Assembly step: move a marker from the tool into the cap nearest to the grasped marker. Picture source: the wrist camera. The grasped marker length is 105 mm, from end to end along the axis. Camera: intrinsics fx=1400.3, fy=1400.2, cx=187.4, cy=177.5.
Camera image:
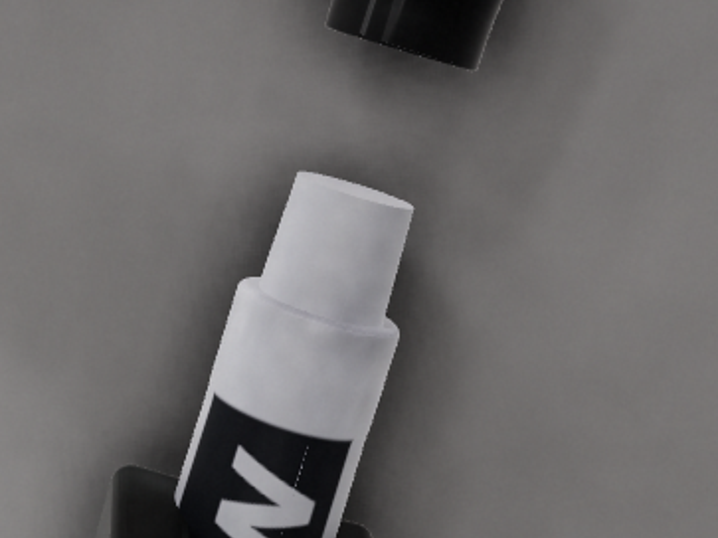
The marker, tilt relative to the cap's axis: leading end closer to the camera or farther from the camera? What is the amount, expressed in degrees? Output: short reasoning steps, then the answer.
Leading end at [355, 189]
30 mm back along its center line: [269, 468]
If it were straight, that would be at [267, 467]
The difference has a component of 0.6 px closer to the camera
At about 3.05 px/mm, that's 0.6 / 3.05 = 0.2 mm
Its tail end leans asin(0.2 / 30) = 0° that way
Final answer: 0°
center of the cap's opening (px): [399, 49]
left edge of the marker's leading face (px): [297, 172]
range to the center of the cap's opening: 14.1 cm
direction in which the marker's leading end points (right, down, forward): [0.28, -0.95, -0.13]
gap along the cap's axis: 14.5 mm
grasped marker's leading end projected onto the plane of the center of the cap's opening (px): [399, 49]
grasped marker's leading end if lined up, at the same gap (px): [355, 188]
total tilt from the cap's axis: 0°
